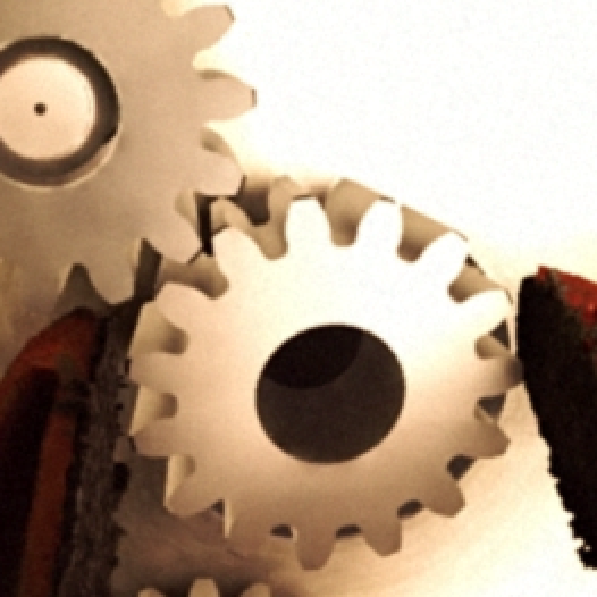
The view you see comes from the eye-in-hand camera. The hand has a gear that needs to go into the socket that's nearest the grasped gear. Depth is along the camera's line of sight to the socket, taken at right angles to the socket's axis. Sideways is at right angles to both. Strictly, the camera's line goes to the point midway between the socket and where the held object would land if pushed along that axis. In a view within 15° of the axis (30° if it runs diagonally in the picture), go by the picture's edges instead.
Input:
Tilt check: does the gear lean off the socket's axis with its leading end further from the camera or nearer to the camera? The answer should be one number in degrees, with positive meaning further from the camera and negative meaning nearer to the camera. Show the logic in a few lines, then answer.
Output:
If it were straight, the gear would be seen about 21° from end-on
It's seen about 16° from end-on
Its rear end leans 21 - 16 = 5° nearer to the camera, so its leading end points further from the camera
=> 5
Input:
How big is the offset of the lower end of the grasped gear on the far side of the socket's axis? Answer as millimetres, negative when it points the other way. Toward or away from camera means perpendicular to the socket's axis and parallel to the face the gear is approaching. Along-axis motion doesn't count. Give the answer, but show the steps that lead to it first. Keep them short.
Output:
Leading end at (304, 334), socket at (334, 387)
Gap along the axis ≈ 3.5 mm
Pushed straight in, it lands at (300, 325)
Its miss has a component of 70.1 px nearer to the camera
Scale that way ≈ 6.66 px/mm
Offset = 70.1 / 6.66 = 10.5 mm
=> -10.5
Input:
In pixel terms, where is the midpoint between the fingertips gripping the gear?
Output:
(323, 368)
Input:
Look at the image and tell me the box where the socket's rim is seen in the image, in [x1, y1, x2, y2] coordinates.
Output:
[150, 210, 508, 541]
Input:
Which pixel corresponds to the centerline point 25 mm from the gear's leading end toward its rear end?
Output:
(330, 394)
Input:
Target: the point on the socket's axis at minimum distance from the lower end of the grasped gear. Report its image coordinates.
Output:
(339, 397)
